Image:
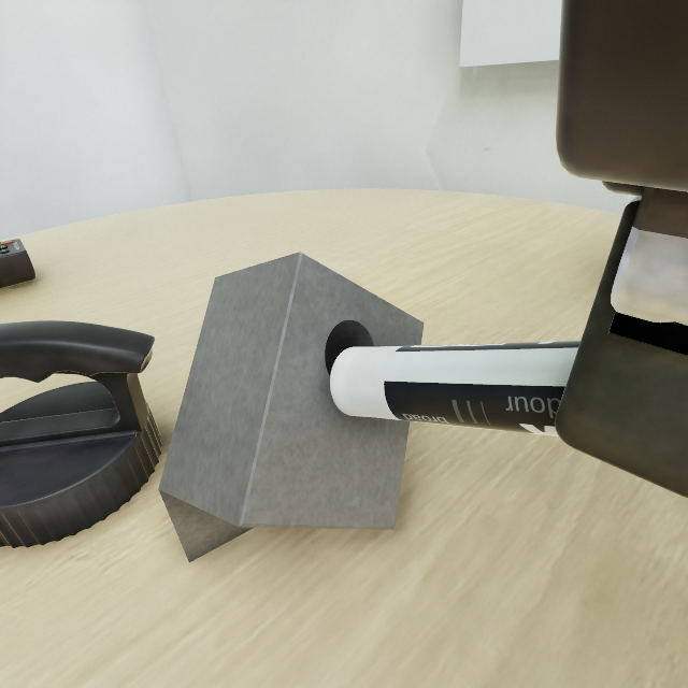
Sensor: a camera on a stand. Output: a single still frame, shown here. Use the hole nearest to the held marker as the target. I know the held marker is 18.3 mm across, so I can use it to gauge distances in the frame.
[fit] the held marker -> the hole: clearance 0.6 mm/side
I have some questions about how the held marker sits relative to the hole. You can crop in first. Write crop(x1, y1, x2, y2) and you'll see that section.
crop(318, 210, 688, 580)
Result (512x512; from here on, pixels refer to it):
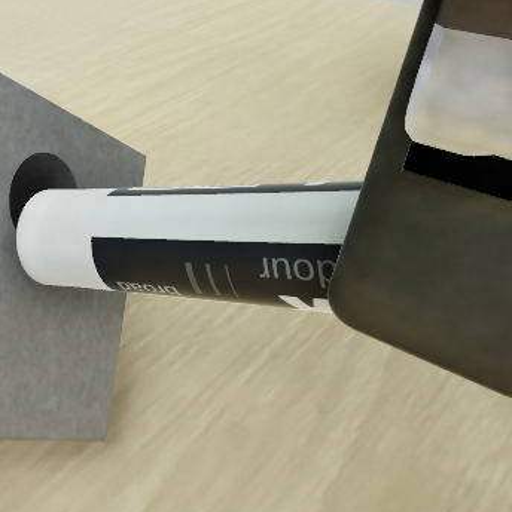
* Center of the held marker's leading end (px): (49, 236)
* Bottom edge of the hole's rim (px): (46, 251)
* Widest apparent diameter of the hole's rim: 99 px
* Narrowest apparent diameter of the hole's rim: 69 px
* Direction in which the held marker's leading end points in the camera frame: [-0.70, 0.04, 0.71]
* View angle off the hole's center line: 46°
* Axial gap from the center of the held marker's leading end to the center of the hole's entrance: 0.0011 m
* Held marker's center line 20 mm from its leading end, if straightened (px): (134, 239)
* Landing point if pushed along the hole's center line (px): (45, 236)

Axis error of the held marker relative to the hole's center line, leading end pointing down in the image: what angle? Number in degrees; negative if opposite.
0

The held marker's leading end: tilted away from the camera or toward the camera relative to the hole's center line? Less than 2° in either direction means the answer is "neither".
neither
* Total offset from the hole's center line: 0.0068 m
